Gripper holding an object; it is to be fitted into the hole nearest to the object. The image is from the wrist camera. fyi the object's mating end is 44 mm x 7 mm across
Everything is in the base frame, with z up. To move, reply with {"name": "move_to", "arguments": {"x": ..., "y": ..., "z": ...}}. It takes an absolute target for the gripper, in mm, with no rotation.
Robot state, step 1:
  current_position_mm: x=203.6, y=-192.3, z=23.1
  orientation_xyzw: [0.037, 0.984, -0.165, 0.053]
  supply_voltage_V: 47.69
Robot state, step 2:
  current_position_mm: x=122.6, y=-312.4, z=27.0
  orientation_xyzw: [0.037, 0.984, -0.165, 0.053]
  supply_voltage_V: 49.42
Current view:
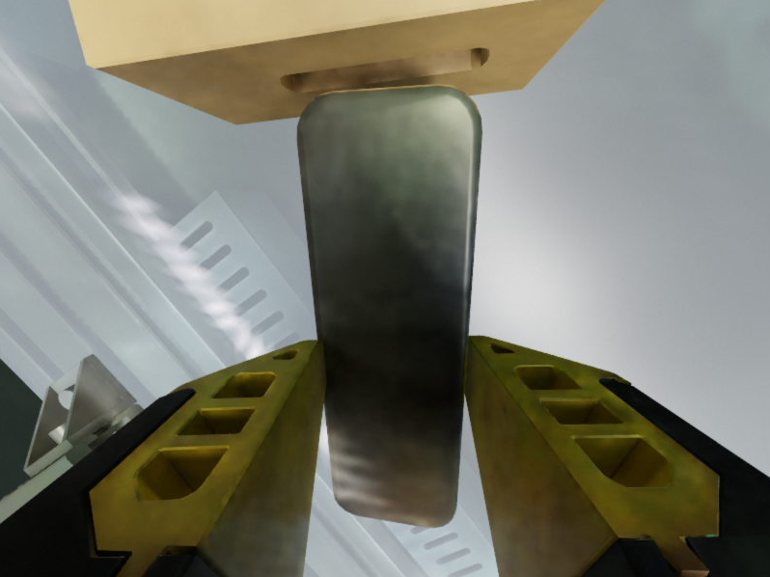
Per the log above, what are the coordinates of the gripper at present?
x=122.6, y=-312.4, z=27.0

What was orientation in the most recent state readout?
[0.037, 0.984, -0.165, 0.053]
